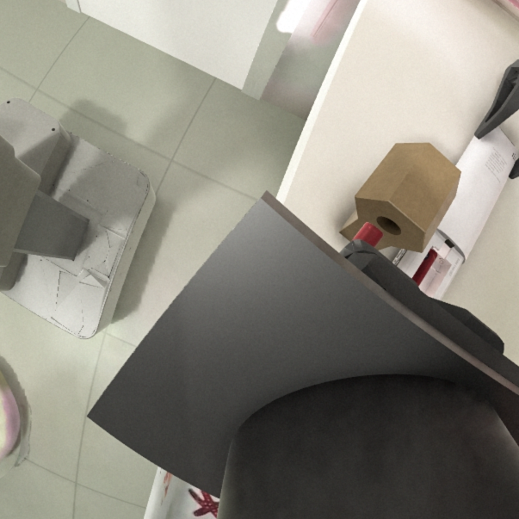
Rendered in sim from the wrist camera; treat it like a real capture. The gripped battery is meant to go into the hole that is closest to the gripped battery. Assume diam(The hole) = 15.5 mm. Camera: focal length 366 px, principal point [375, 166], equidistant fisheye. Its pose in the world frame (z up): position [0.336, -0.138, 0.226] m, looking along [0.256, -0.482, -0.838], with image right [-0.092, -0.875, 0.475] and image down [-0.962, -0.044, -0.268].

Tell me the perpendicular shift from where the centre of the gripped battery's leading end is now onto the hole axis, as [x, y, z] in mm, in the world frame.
[-8.4, -9.0, -20.7]
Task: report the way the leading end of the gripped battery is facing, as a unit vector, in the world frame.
[0.74, -0.63, 0.23]
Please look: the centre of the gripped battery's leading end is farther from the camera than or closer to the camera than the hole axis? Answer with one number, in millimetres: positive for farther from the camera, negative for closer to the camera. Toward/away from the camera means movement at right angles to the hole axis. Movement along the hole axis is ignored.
-23.7
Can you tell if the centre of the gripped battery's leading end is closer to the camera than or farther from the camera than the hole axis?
closer
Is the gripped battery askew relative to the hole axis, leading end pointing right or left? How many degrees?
2° right
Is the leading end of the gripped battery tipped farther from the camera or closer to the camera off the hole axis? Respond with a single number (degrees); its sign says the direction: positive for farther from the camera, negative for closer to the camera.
-13
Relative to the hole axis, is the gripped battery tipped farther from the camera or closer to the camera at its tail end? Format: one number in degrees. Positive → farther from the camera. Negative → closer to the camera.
+13
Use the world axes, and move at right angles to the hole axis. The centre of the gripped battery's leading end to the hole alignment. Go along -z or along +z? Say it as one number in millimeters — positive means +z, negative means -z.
-20.7
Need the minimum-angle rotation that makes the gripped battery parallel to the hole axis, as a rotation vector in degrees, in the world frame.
[9, 10, -2]
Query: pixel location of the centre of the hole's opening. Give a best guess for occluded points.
[388, 225]
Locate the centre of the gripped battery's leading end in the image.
[375, 227]
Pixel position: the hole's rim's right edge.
[400, 234]
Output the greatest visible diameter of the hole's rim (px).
29
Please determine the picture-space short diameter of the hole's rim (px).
12
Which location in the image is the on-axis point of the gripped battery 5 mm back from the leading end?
[369, 236]
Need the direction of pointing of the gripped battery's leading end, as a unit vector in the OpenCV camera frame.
[0.60, -0.74, 0.30]
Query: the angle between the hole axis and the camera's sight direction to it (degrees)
65
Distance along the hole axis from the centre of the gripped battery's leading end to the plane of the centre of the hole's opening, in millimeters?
15.5 mm
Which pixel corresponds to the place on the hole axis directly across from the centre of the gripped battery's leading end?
[373, 248]
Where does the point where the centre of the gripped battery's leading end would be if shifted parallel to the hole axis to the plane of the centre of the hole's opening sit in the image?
[392, 203]
